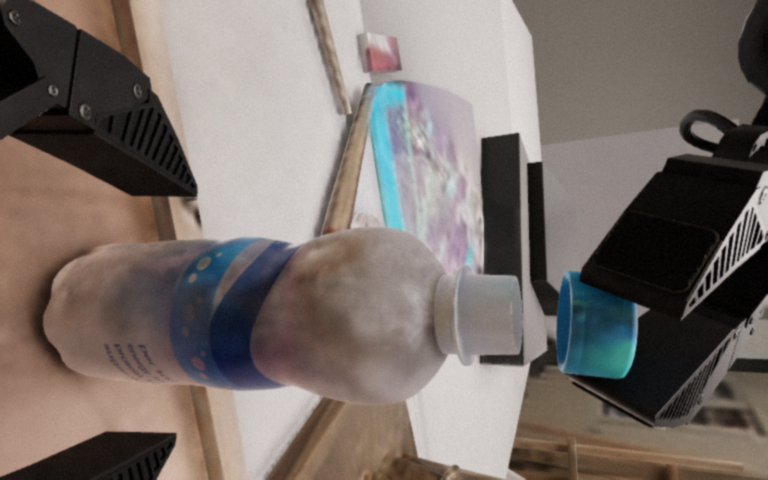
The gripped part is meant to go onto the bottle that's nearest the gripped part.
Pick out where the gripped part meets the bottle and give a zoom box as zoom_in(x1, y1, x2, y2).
zoom_in(500, 240, 660, 400)
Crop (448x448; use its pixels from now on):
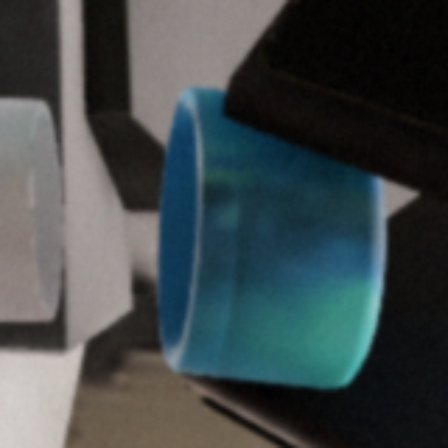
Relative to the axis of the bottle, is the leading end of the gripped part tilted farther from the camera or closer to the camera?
Closer
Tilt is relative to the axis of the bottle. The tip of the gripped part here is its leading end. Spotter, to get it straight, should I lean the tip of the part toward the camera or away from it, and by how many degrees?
Away from the camera, 11.1°
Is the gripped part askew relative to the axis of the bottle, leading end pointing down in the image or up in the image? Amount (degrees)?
Up, 5.8 degrees
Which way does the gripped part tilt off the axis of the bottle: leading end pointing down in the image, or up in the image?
Up
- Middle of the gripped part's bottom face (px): (177, 226)
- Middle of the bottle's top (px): (47, 208)
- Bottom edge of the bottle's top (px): (51, 322)
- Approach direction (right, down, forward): [-0.91, 0.06, 0.41]
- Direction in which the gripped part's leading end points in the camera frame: [-0.97, -0.07, 0.24]
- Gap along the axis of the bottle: 13.8 mm
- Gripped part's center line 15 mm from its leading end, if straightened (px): (330, 228)
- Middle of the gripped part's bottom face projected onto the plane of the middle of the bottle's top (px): (48, 224)
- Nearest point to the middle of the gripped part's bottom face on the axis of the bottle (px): (176, 210)
